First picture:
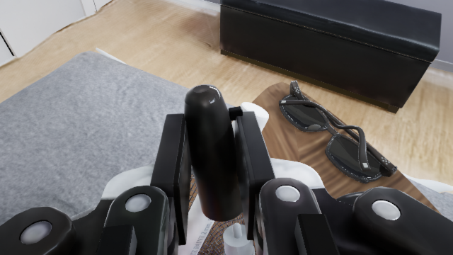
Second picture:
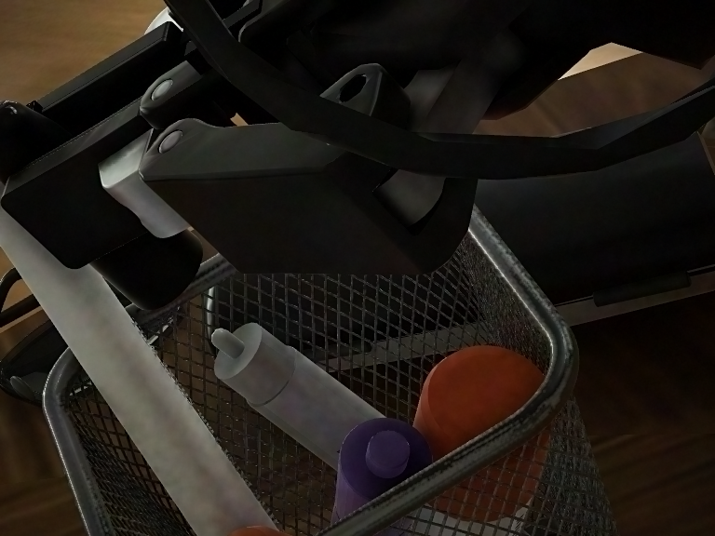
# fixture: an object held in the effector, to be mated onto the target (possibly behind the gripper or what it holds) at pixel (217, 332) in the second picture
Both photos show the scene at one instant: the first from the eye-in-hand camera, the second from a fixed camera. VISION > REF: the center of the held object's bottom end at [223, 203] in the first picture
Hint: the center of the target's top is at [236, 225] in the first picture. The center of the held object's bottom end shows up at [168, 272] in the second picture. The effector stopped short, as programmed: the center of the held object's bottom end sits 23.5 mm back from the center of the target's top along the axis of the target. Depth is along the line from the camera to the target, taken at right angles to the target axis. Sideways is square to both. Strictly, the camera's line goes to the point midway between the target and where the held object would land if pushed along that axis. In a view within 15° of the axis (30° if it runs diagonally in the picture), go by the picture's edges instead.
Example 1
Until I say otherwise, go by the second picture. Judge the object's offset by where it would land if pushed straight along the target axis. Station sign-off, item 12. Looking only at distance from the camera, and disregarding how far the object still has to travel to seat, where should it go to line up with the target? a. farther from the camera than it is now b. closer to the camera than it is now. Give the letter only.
a

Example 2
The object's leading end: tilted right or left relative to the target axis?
Right
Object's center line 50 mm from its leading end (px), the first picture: [203, 95]
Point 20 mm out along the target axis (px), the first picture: [237, 204]
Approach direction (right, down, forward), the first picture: [0.01, 0.69, 0.72]
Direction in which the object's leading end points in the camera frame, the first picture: [0.13, 0.83, 0.55]
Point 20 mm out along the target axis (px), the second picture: [175, 266]
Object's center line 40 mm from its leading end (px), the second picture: [34, 156]
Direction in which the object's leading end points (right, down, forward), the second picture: [0.60, 0.56, 0.58]
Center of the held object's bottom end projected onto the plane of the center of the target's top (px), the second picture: [217, 351]
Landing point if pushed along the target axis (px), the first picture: [224, 228]
